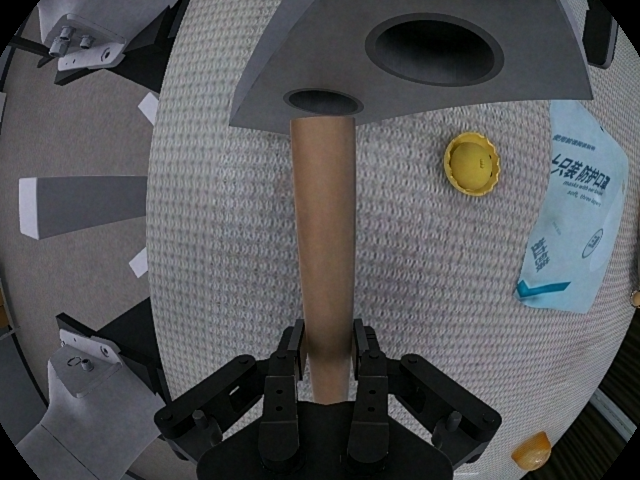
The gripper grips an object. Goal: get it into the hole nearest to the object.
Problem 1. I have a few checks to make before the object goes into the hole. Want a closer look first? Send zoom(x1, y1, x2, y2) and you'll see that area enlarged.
zoom(180, 90, 470, 380)
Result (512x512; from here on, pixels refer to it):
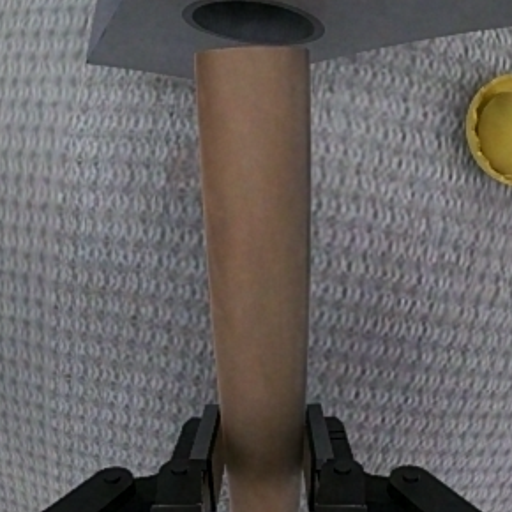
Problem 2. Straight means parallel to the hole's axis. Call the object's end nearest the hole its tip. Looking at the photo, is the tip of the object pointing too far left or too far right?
It's pointing too far left.
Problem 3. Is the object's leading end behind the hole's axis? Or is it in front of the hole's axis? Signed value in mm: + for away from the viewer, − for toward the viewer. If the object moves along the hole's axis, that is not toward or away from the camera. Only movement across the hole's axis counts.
4.7
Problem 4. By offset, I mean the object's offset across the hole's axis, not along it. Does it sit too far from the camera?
Yes.
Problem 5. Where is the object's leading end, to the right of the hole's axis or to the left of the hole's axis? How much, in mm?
0.6 mm right
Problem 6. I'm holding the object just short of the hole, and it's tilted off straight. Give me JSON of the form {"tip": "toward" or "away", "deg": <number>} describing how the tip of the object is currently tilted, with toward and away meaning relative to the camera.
{"tip": "toward", "deg": 12}
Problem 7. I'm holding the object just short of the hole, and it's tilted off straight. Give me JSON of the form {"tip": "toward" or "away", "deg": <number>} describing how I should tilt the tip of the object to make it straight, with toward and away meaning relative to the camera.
{"tip": "away", "deg": 12}
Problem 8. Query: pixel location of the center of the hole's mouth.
(253,23)
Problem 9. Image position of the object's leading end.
(251,50)
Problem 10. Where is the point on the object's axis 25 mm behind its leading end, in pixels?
(255,150)
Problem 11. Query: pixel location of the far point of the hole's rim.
(251,40)
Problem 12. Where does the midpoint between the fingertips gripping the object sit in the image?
(263,435)
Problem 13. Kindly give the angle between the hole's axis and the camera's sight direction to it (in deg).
71
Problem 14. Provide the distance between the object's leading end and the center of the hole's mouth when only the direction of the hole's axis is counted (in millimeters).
5.4
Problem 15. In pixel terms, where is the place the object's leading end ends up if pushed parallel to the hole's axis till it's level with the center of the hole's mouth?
(254,30)
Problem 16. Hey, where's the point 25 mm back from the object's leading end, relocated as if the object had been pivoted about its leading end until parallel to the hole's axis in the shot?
(239,150)
